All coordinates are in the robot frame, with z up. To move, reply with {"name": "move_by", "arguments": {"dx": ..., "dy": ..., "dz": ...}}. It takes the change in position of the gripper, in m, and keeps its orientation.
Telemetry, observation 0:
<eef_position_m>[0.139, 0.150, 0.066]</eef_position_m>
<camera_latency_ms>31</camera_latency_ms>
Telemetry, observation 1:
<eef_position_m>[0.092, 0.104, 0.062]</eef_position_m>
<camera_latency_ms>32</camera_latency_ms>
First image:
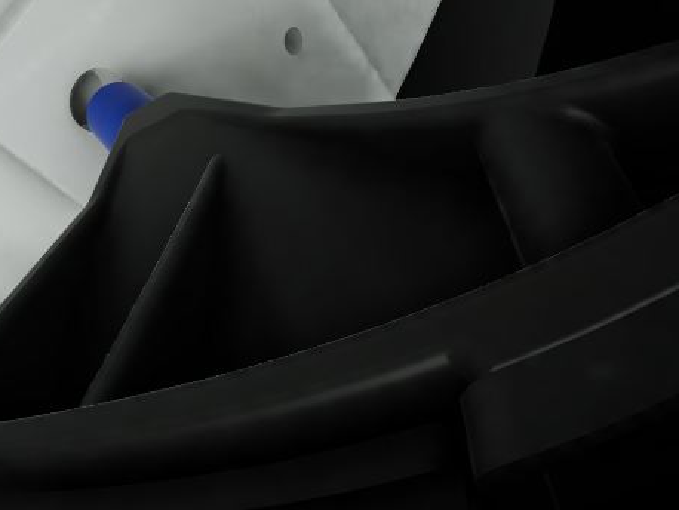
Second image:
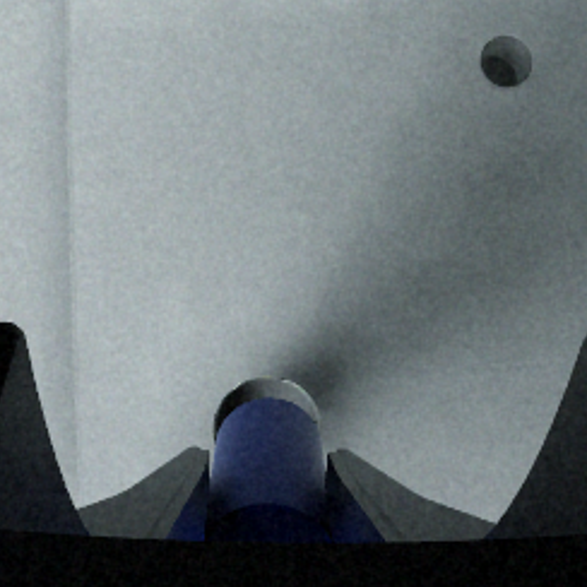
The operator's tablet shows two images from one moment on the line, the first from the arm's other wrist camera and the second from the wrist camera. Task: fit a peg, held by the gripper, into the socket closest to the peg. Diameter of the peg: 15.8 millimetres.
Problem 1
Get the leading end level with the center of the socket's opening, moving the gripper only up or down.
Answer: {"name": "move_by", "arguments": {"dx": 0.000, "dy": 0.000, "dz": -0.012}}
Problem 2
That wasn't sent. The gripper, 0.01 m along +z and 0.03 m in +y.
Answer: {"name": "move_by", "arguments": {"dx": 0.000, "dy": 0.030, "dz": 0.010}}
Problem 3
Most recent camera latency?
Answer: 32 ms
